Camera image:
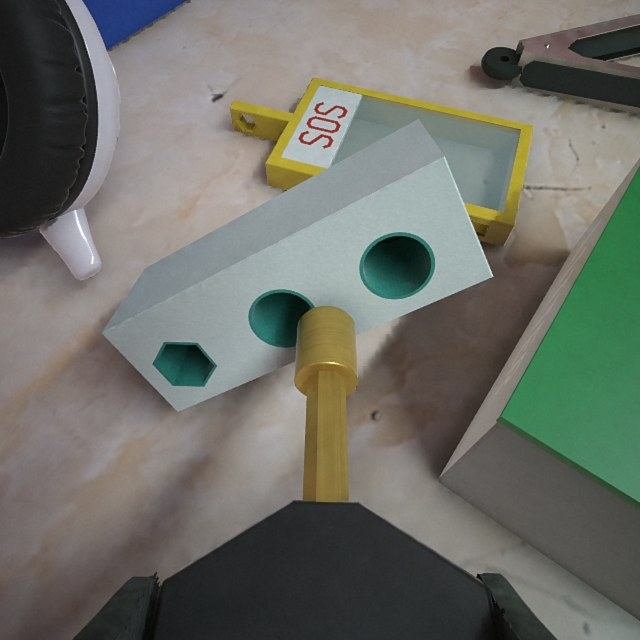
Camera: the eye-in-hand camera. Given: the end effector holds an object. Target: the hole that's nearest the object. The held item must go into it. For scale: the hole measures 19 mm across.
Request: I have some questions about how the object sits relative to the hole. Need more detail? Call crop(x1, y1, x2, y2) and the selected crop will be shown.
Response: crop(160, 240, 440, 520)
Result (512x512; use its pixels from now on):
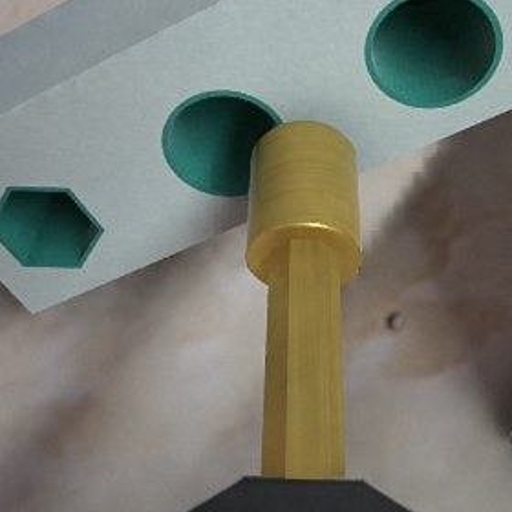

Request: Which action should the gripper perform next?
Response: Tilt the object's rear end 12.1° closer to the camera, pivoting on its leading end. Shift the object 12.9 mm left and 1.3 mm farther from the camera. Then push it straight in.
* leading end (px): (304, 151)
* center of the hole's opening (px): (225, 145)
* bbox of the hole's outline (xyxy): [167, 95, 283, 191]
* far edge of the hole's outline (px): (223, 191)
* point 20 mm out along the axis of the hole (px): (214, 221)
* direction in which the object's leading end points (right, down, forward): [0.01, -0.72, 0.70]
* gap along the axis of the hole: 2.0 mm
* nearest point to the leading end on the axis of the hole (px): (224, 152)
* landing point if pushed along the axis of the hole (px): (304, 145)
